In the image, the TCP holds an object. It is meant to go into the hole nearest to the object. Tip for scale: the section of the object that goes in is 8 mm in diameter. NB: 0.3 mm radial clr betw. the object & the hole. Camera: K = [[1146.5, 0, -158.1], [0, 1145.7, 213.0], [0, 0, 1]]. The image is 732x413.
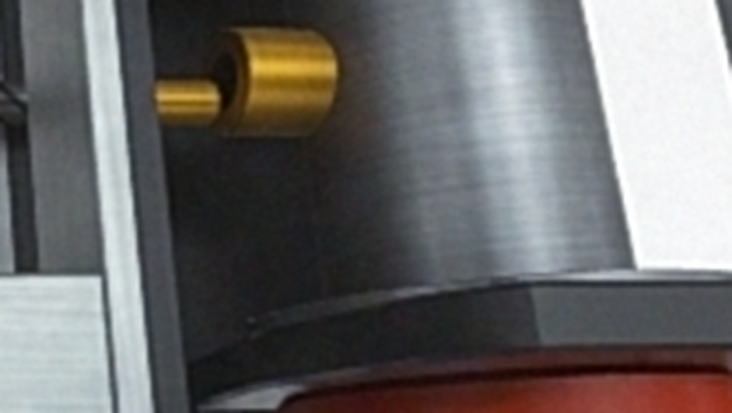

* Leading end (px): (211, 102)
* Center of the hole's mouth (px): (224, 82)
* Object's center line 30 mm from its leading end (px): (59, 102)
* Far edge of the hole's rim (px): (213, 81)
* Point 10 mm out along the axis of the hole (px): (174, 80)
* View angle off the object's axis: 63.5°
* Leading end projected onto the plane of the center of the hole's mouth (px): (223, 103)
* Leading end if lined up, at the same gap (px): (213, 81)
